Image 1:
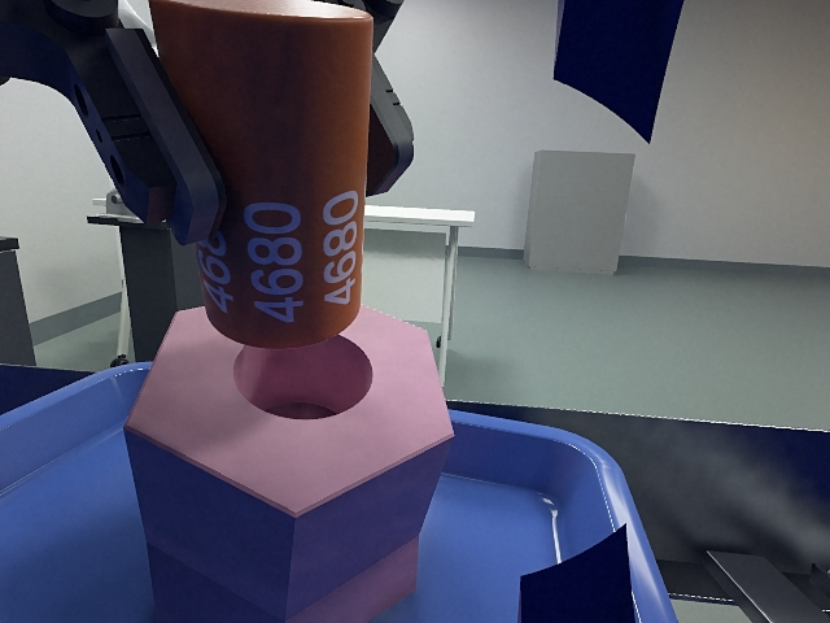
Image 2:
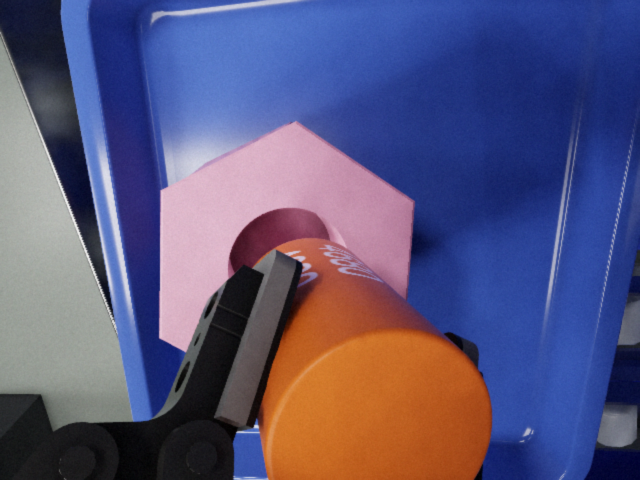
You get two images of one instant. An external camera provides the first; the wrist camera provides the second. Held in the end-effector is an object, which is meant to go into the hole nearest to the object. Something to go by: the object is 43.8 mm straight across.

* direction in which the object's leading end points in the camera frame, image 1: [-0.10, 0.81, 0.58]
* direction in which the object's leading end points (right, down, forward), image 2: [-0.21, -0.22, 0.95]
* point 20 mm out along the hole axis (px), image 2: (295,280)
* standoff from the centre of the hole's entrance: 25.1 mm
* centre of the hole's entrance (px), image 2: (289,268)
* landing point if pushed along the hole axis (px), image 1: (282,366)
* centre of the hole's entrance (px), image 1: (305,368)
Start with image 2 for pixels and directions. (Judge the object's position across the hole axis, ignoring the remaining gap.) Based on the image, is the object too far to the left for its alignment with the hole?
No
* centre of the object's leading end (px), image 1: (286,302)
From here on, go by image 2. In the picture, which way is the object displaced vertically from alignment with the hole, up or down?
Down
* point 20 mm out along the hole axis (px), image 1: (310,319)
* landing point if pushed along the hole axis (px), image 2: (298,286)
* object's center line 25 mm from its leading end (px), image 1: (281,225)
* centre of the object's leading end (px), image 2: (307,304)
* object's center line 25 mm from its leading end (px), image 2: (324,335)
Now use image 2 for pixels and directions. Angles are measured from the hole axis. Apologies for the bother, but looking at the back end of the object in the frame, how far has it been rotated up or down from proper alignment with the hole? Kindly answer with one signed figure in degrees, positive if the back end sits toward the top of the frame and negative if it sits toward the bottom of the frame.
-4.5°
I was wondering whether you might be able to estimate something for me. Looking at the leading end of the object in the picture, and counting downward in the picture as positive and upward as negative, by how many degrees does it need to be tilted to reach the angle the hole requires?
+4.5°
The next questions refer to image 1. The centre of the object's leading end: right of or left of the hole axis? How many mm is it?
left, 7.3 mm
